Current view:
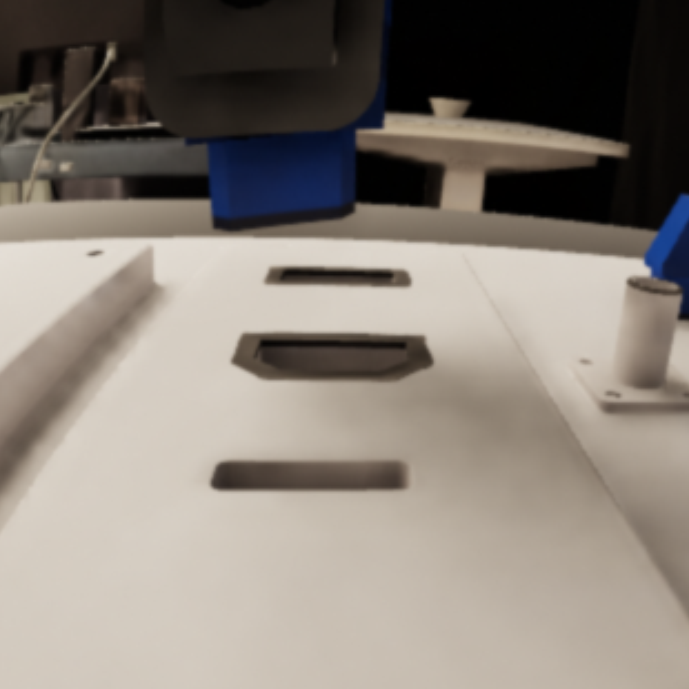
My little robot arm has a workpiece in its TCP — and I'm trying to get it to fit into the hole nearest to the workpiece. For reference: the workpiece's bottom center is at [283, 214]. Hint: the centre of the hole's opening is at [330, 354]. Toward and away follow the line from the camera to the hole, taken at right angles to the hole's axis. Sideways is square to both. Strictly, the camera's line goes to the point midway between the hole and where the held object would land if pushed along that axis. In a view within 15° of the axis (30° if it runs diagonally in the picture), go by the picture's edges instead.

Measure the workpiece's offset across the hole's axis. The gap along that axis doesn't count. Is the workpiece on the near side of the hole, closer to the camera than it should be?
No

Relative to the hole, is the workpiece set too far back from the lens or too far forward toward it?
Too far back from the lens, 3 mm.

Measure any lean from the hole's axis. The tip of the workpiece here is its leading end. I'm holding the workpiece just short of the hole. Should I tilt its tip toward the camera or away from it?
Toward the camera.

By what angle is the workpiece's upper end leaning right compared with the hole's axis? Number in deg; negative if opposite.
-5

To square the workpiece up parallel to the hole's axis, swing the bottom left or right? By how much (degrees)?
5 degrees left

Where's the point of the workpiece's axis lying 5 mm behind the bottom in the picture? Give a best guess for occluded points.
[281, 172]

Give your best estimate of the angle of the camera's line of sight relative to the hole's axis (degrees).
69

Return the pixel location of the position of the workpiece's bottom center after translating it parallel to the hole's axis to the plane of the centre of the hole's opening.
[281, 345]

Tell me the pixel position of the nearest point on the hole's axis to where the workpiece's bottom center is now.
[335, 220]

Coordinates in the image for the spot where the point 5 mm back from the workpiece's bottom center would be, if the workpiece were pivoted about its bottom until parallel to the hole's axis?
[285, 170]
